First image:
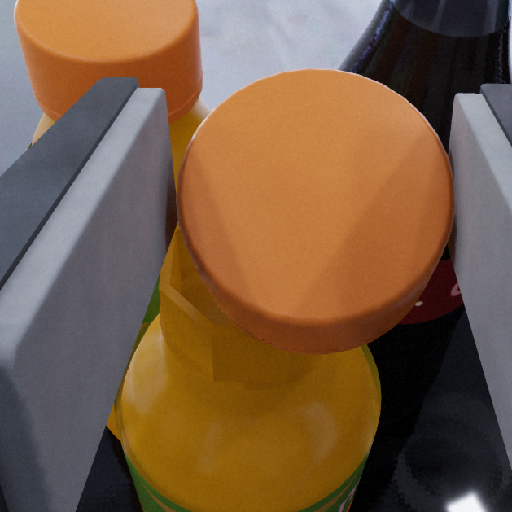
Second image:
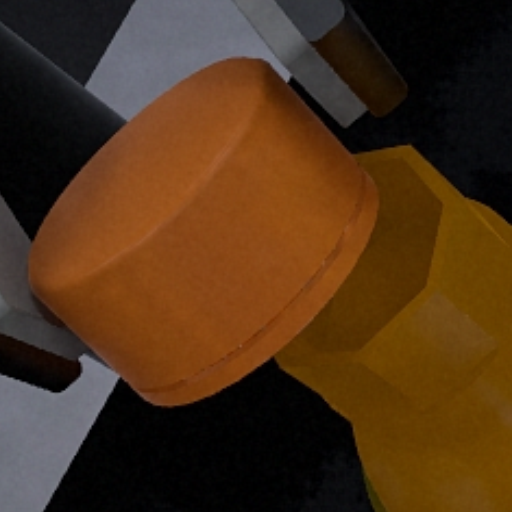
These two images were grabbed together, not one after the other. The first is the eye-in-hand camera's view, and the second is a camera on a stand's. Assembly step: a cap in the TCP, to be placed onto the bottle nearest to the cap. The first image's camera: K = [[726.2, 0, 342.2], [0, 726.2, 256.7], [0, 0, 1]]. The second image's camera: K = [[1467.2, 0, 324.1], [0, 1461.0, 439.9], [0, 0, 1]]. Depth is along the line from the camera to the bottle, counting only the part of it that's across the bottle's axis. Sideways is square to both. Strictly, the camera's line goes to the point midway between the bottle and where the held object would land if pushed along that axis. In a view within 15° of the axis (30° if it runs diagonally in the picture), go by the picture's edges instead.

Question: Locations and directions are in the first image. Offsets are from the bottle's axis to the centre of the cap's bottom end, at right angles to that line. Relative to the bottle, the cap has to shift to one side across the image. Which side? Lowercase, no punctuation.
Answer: left
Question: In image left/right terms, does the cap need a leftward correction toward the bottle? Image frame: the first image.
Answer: Yes
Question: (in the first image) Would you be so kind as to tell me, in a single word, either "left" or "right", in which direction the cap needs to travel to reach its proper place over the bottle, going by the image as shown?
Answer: left
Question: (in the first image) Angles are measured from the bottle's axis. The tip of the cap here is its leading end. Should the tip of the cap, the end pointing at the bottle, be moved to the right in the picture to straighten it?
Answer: No
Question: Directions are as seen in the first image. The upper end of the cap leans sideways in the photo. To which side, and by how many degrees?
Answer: Left, 3°
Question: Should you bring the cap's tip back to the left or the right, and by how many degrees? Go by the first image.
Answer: The left, 3°
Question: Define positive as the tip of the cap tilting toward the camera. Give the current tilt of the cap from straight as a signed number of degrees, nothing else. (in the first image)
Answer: -21
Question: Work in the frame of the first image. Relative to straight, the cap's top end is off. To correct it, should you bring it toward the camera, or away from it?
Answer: away
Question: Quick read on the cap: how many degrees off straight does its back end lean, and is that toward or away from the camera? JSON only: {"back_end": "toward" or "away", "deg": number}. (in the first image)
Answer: {"back_end": "toward", "deg": 21}
